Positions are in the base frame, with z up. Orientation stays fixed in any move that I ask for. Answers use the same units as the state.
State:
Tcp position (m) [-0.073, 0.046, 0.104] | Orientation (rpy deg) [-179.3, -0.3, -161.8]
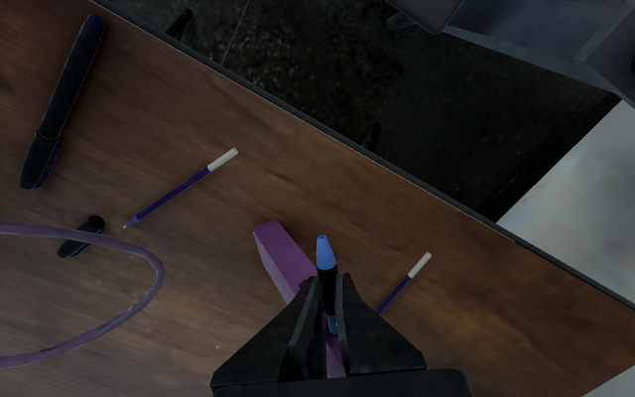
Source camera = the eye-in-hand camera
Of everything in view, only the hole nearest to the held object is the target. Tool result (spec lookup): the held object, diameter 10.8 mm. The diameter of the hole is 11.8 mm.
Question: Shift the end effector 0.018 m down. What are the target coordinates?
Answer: [-0.073, 0.046, 0.086]
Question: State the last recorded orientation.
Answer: [-179.3, -0.3, -161.8]
